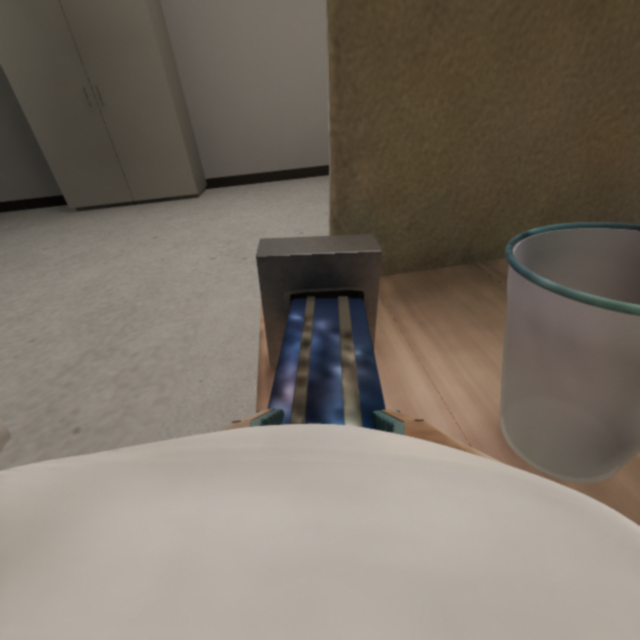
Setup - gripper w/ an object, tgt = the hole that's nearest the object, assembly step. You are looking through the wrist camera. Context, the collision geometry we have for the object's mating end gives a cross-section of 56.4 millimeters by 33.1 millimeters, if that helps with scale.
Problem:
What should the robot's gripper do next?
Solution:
Tilt the object's tail end 5° to the right and 4° away from the viewer, pivoting on its leading end. Then slide it straight in.
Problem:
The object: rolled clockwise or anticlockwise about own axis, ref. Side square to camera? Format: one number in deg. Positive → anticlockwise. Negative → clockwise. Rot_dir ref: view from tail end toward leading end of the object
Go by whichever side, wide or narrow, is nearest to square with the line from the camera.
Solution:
+1
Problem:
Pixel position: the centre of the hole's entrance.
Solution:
[327, 311]
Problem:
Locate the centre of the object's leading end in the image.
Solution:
[327, 314]
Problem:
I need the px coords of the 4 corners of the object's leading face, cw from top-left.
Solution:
[291, 296], [362, 295], [361, 331], [294, 331]
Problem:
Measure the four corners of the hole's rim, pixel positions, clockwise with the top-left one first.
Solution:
[288, 293], [364, 289], [362, 327], [291, 331]
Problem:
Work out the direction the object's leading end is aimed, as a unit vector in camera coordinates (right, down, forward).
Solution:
[0.02, -0.48, 0.88]
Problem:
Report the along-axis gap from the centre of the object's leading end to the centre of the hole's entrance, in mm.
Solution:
4.7 mm
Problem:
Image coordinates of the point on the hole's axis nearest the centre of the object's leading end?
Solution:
[327, 314]
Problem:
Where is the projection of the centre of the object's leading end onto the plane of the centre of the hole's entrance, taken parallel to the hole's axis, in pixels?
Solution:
[326, 311]
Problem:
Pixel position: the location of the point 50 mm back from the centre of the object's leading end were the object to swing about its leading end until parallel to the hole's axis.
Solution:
[333, 352]
